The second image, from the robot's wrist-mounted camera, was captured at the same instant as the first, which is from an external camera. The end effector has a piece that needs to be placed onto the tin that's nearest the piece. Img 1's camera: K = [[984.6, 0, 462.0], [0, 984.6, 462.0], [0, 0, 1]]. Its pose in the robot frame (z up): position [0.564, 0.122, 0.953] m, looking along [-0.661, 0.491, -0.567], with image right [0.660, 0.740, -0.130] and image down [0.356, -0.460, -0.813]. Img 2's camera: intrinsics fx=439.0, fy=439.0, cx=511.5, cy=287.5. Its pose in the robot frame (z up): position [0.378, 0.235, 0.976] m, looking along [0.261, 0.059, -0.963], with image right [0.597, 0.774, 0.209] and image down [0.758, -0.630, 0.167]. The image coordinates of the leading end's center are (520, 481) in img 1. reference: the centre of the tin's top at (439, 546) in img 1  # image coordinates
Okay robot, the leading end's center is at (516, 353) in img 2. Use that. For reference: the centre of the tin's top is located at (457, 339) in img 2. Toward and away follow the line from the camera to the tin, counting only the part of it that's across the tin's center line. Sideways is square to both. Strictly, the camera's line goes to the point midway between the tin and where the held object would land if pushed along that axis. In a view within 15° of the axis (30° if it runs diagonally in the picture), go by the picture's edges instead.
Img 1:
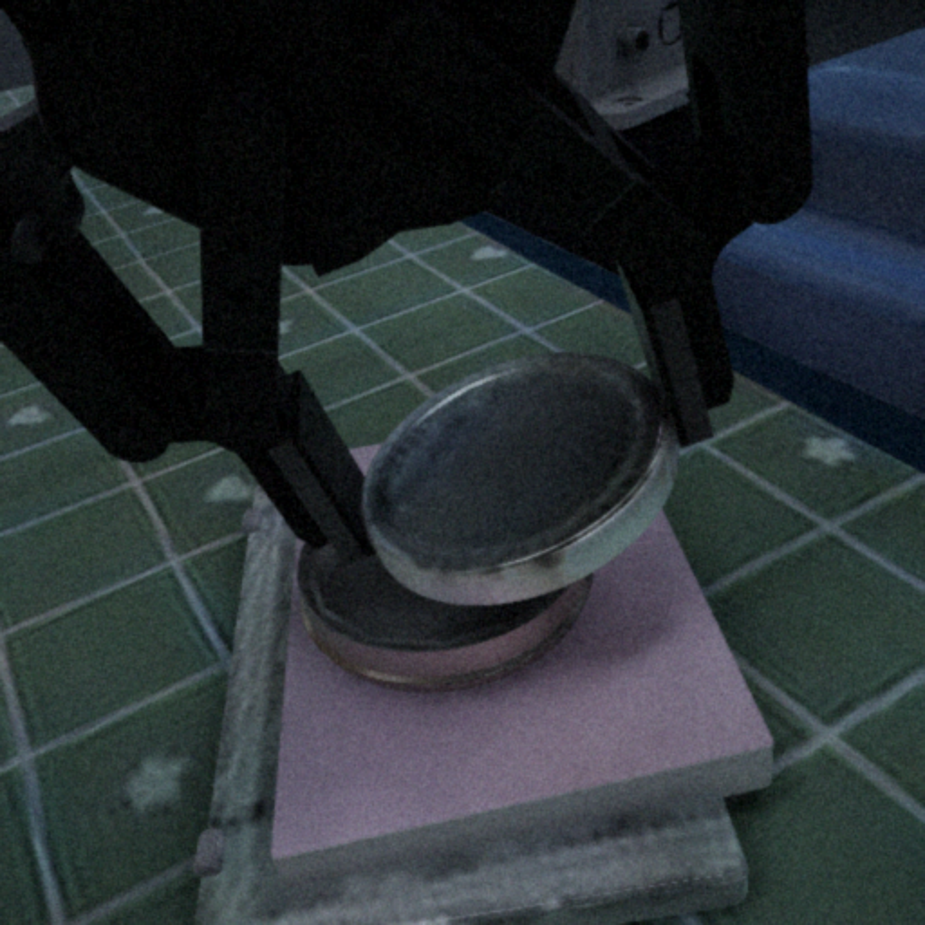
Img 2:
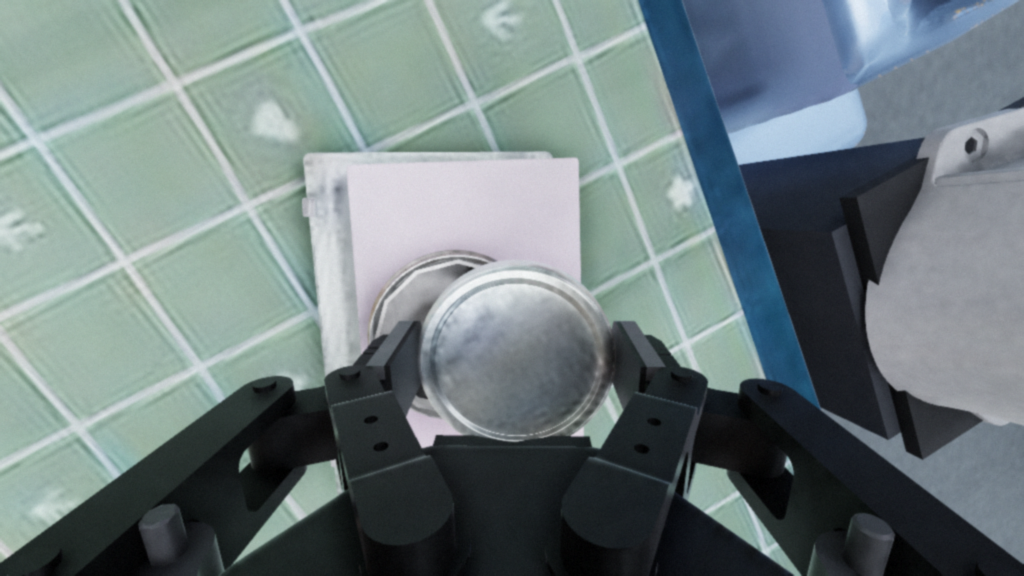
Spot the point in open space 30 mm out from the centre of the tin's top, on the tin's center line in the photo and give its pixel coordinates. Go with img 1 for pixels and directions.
(418, 433)

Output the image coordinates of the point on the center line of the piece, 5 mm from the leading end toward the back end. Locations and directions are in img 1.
(512, 464)

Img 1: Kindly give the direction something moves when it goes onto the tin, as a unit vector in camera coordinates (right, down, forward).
[0.13, 0.81, 0.57]

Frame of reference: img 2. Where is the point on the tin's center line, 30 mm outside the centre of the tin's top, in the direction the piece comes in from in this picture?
(466, 366)

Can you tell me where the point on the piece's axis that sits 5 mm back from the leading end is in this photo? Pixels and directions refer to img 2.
(516, 358)

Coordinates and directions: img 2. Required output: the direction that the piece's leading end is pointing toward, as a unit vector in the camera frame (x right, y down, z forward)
[0.02, -0.23, 0.97]

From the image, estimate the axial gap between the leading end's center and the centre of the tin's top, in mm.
15.3

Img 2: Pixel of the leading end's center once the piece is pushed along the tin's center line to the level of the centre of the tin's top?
(507, 340)

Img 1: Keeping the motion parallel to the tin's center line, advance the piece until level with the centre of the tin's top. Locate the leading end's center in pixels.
(527, 537)

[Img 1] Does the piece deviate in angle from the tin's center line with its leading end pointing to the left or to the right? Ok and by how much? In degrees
13.5° right

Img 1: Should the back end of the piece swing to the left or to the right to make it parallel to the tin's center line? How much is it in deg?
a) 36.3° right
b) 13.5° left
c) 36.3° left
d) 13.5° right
d

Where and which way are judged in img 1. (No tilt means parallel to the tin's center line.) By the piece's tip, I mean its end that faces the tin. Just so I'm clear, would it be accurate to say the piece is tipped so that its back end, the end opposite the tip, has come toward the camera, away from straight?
Yes

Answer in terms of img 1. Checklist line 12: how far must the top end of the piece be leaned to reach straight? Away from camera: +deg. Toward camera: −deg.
3.3°

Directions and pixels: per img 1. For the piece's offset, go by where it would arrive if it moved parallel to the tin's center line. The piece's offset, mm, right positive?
19.3 mm

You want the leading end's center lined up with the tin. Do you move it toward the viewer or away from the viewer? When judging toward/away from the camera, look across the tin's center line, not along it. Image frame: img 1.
away
